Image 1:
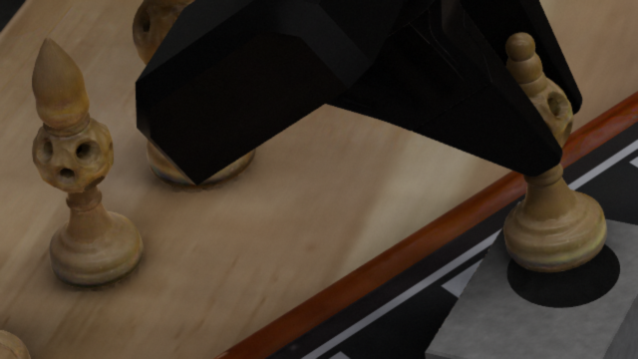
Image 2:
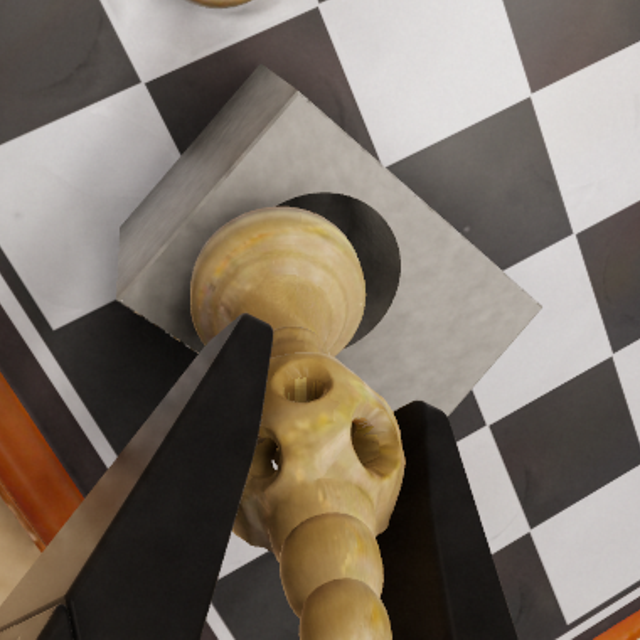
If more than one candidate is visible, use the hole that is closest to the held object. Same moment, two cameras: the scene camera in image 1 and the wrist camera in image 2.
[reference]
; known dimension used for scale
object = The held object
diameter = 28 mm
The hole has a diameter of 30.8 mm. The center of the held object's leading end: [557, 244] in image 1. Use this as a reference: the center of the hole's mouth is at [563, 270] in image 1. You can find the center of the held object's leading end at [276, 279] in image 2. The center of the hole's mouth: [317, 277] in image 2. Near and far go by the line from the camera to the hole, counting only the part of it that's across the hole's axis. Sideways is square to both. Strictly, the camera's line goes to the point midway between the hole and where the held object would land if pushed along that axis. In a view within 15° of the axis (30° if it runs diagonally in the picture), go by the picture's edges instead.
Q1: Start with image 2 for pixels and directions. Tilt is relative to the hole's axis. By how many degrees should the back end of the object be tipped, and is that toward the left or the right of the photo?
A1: 8°, toward the right.
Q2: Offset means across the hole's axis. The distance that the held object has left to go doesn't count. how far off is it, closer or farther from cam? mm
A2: closer, 4.8 mm
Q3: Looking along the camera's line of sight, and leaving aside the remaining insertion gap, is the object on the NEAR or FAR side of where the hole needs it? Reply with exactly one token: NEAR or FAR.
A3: NEAR
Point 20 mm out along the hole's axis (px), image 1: [559, 213]
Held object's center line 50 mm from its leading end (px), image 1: [527, 91]
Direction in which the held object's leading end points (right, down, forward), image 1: [0.22, 0.82, 0.52]
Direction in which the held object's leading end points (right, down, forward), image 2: [-0.15, -0.31, 0.94]
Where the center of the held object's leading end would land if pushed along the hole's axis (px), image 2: [273, 272]
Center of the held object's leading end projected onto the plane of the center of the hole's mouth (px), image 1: [558, 251]
